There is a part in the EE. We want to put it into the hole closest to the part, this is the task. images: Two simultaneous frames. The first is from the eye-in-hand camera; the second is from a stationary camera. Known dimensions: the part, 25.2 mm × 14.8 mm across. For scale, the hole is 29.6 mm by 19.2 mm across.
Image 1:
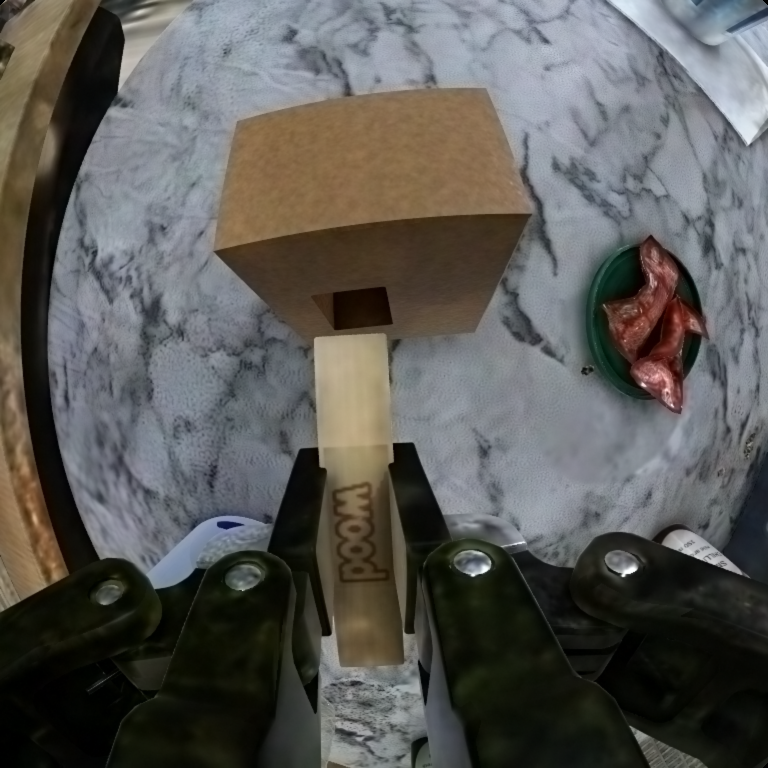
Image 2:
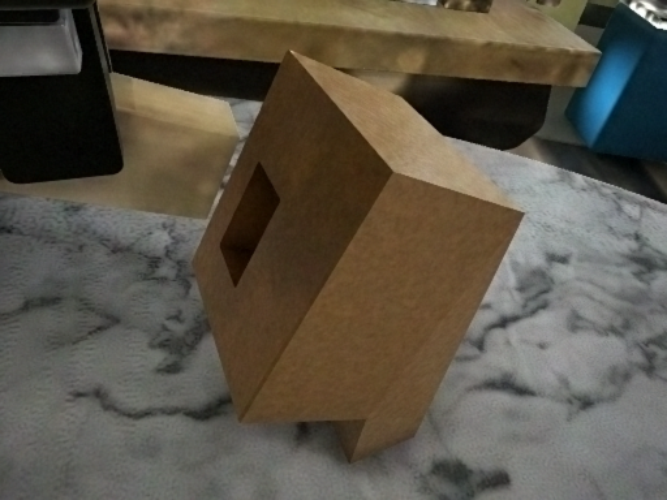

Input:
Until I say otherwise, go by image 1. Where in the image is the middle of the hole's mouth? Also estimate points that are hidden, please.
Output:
[356, 311]
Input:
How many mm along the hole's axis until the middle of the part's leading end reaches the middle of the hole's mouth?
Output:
15.0 mm
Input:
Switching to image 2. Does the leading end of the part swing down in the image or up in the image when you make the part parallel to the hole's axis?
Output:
Down
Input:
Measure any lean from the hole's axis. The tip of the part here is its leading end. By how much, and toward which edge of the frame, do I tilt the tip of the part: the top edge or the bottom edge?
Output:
3.2° toward the bottom edge
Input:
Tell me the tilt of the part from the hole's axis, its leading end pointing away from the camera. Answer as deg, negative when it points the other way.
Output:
-3.5
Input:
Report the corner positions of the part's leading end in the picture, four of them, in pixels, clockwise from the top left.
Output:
[229, 101], [241, 136], [207, 221], [198, 183]
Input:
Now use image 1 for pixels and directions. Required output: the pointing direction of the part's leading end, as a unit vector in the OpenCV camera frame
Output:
[-0.06, -0.99, 0.09]
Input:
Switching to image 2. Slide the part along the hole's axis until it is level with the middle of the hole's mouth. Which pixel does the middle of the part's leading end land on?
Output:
[272, 176]
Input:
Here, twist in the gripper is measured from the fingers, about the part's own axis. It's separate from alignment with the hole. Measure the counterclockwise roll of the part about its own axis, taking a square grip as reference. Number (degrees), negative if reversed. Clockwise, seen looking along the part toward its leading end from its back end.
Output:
+1.6
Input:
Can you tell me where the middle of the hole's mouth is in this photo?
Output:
[247, 224]
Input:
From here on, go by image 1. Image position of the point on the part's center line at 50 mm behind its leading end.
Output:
[365, 556]
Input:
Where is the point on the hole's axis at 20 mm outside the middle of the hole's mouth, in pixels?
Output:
[360, 379]
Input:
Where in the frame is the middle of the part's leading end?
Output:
[352, 346]
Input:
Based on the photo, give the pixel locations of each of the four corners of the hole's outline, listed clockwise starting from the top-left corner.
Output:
[310, 295], [385, 286], [393, 324], [334, 330]
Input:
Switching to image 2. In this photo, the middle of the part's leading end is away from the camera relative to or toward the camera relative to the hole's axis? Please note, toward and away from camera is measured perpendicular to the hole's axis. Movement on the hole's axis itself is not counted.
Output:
Toward
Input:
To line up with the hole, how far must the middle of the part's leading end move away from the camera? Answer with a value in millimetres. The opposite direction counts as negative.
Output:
+8.5
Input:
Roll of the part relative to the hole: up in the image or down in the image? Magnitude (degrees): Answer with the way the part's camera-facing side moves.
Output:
Down, 6.6°
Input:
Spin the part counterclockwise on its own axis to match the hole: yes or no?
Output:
Yes
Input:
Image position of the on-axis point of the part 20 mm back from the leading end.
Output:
[131, 145]
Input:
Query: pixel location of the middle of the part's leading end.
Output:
[218, 162]
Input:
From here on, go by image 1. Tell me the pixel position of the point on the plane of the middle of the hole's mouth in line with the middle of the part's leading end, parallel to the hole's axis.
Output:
[349, 288]
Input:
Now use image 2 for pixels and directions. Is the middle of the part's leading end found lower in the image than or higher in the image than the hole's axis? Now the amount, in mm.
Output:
Higher, 13.7 mm
